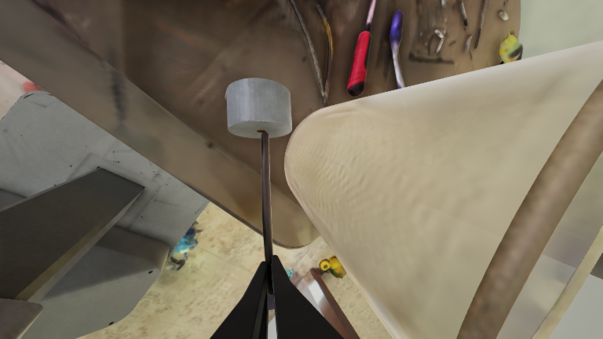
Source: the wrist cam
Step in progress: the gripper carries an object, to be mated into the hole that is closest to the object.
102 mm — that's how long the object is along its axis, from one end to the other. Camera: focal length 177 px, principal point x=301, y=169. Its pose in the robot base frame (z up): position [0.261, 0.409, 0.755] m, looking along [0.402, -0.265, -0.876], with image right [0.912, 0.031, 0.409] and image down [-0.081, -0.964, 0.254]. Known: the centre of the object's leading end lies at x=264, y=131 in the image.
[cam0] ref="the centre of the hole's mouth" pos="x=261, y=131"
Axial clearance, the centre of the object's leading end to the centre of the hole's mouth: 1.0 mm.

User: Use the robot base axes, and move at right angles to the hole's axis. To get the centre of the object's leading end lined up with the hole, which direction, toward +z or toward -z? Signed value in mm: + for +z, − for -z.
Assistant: -3

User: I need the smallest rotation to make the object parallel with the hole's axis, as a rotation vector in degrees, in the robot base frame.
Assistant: [1, 0, 0]

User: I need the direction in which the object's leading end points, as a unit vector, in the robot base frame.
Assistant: [0.06, 0.94, -0.35]

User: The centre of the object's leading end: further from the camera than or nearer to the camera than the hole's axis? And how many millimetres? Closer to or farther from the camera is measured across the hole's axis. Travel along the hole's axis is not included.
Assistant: Can't tell exactly from this view: probably between 10 mm nearer and 1 mm further. A closer look or another angle would help.

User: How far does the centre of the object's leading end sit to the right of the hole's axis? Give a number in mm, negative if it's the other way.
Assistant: 2

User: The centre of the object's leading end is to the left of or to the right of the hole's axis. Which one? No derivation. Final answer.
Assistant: right

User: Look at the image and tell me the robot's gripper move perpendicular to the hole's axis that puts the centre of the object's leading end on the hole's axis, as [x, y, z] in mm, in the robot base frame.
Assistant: [-1.9, -0.8, -2.6]
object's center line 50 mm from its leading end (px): x=268, y=208
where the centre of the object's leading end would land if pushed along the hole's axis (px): x=264, y=130
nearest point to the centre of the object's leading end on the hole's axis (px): x=261, y=132
